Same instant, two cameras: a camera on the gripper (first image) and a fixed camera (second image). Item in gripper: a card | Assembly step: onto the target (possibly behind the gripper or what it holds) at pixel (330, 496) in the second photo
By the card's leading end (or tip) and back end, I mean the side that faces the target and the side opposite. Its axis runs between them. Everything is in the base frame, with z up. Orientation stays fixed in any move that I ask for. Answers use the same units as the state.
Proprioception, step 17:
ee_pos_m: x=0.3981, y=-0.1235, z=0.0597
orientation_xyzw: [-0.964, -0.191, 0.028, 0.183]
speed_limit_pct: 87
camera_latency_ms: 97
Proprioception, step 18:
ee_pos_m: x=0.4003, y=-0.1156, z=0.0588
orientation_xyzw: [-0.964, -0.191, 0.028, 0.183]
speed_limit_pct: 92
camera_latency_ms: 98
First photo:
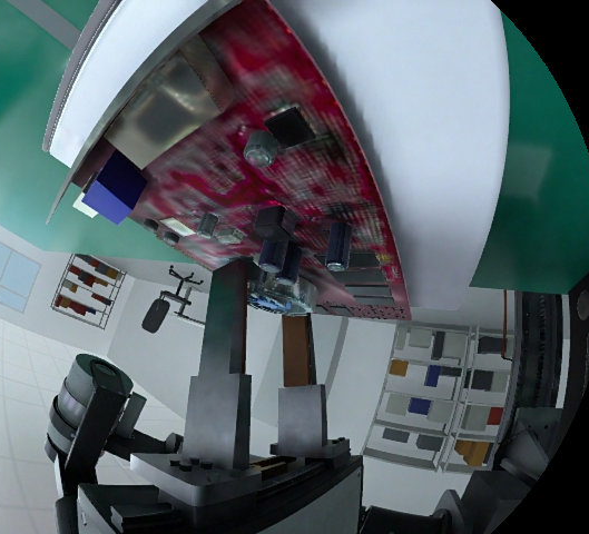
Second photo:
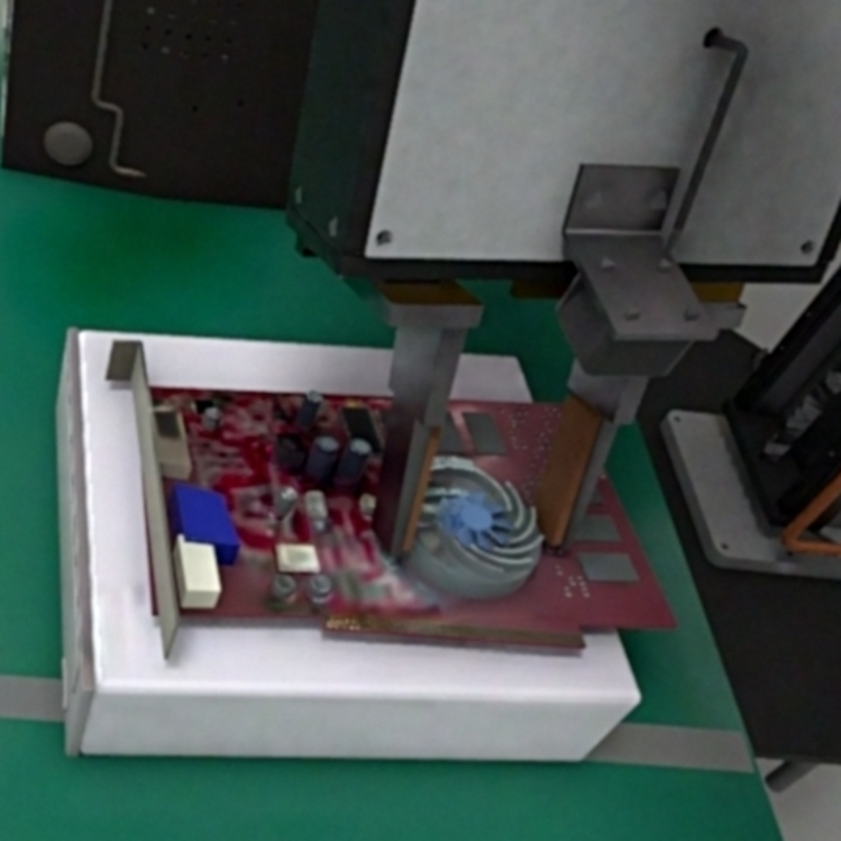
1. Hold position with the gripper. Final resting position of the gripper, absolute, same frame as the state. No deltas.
x=0.4003, y=-0.1156, z=0.0588
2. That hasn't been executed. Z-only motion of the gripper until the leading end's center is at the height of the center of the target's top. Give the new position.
x=0.4003, y=-0.1156, z=0.0528
